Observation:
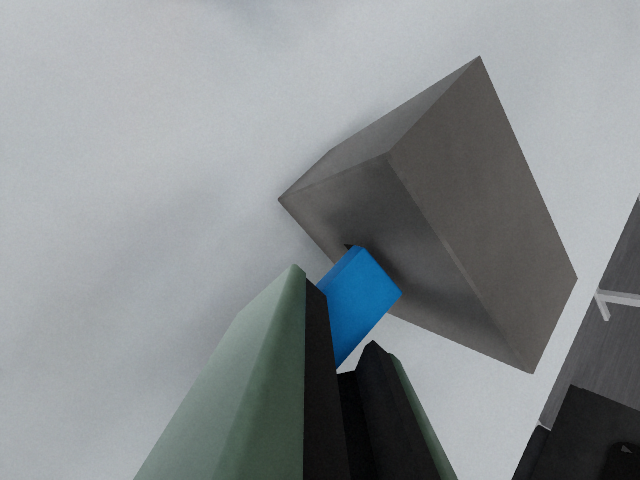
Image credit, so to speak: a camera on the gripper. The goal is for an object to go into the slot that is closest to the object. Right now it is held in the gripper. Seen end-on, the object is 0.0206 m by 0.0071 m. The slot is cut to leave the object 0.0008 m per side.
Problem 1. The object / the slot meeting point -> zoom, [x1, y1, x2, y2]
[300, 170, 510, 380]
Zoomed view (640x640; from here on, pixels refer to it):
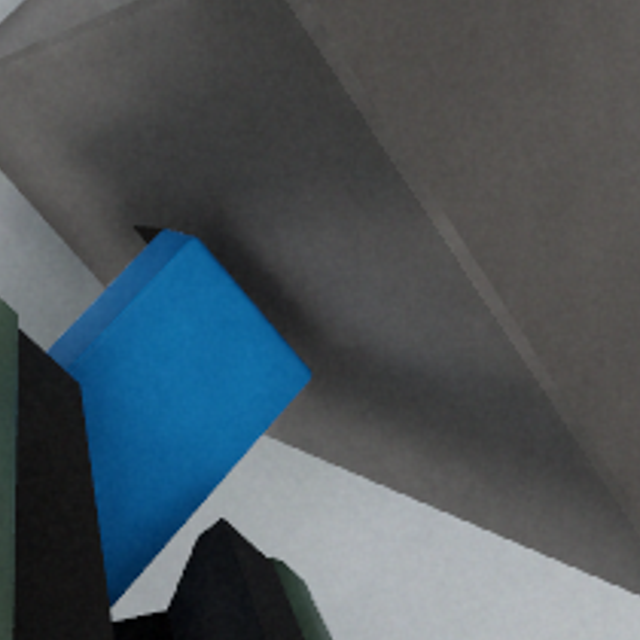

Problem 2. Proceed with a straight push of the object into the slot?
Not yet. Tilt the object's tail end 3.7° right and 6.7° closer to the camera, pivoting on its leading end. Twist it 2.2° clockwise, as seen from its tail end. Move the object 3.8 mm left and 14.7 mm farther from the camera. Then guide it straight in.

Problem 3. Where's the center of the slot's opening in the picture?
(203, 290)

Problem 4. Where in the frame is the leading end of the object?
(240, 300)

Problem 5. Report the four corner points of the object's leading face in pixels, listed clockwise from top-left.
(163, 225), (197, 233), (317, 375), (276, 356)

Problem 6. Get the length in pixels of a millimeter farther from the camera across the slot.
2.7

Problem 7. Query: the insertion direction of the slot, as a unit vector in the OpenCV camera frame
[0.65, -0.70, 0.29]

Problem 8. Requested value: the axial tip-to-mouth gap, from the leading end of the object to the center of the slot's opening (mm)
3.5

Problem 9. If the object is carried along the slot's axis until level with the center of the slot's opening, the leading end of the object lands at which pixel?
(260, 275)
